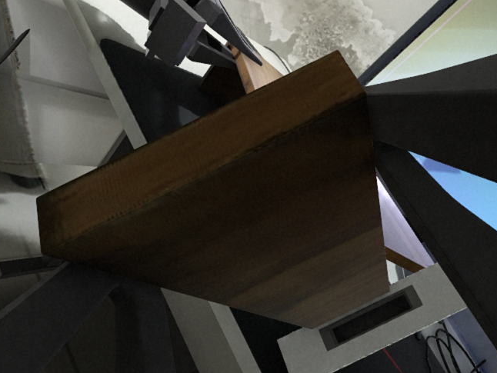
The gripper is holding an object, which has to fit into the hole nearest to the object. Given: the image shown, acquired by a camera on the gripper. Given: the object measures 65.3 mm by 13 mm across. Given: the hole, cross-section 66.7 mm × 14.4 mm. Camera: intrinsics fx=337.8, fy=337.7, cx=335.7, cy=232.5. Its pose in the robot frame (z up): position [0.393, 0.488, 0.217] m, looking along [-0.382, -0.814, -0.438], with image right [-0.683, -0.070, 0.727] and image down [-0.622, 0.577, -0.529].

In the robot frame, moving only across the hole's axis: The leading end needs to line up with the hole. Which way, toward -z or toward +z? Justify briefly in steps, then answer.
Move to the right ≈ 15.9 mm, along [-0.58, 0.03, 0.81]
Move toward the bottom of the picture ≈ 10.0 mm, along [-0.46, 0.81, -0.36]
z: 15.9 × 0.81 + 10.0 × -0.36 = 9.3 mm
Answer: +z

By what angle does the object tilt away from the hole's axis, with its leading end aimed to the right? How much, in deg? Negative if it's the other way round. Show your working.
Leading end at [347, 302]
50 mm back along its center line: [336, 291]
If it were straight, that would be at [336, 292]
The difference has a component of 0.1 px to the left
At about 1.6 px/mm, that's 0.1 / 1.6 = 0.1 mm
Its rear end leans asin(0.1 / 50) = 0° that way
Answer: 0

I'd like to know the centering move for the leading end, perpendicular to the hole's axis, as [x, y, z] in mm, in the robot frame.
[-13.8, 8.5, 9.3]

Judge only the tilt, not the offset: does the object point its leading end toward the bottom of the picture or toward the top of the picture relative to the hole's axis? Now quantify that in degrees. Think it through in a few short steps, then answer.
Leading end at [347, 302]
50 mm back along its center line: [336, 291]
If it were straight, that would be at [336, 292]
The difference has a component of 0.8 px toward the top of the picture
At about 1.62 px/mm, that's 0.8 / 1.62 = 0.5 mm
Its rear end leans asin(0.5 / 50) = 1° that way, so its leading end points toward the bottom of the picture
Answer: 1 degree down

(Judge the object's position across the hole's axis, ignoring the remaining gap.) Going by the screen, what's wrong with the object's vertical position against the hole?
It's high

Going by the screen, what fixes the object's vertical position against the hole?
Bring it lower

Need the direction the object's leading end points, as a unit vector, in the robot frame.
[-0.68, -0.58, -0.46]
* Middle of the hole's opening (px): [370, 317]
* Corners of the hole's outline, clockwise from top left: [327, 327], [404, 290], [413, 307], [335, 345]
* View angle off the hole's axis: 6 degrees
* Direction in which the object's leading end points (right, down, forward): [0.17, 0.33, 0.93]

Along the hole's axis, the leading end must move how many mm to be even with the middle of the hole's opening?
Can't tell exactly from nearly end-on: about 4 to 32 mm. A side view would help.
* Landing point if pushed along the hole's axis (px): [349, 304]
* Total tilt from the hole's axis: 1 degree
